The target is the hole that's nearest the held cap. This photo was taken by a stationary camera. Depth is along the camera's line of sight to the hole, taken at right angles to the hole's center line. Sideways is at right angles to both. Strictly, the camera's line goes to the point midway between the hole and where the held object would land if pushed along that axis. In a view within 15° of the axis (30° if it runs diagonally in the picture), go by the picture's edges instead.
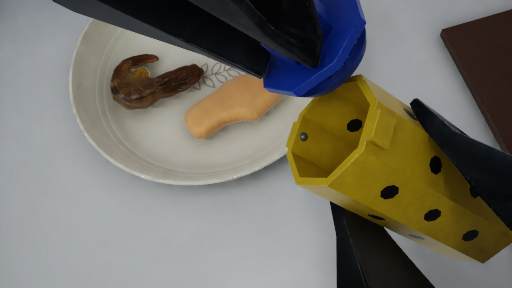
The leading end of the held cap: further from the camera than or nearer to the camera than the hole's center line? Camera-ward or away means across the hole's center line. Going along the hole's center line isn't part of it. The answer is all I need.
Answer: further
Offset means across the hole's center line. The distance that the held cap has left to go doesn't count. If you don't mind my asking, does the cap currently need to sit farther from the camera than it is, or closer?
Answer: closer
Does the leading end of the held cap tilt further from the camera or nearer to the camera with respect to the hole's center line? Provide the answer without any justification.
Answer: further
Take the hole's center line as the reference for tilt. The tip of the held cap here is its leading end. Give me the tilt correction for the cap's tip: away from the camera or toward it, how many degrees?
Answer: Toward the camera, 4°
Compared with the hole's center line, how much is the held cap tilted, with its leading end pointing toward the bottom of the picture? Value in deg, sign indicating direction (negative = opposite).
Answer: 8
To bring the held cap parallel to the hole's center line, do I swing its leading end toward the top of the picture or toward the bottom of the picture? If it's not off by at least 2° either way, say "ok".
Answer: up
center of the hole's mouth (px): (327, 130)
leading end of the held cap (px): (329, 61)
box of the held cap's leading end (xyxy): [295, 24, 368, 99]
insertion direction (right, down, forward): [0.79, 0.40, 0.47]
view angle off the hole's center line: 56°
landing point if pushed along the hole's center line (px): (342, 69)
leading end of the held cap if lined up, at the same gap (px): (313, 122)
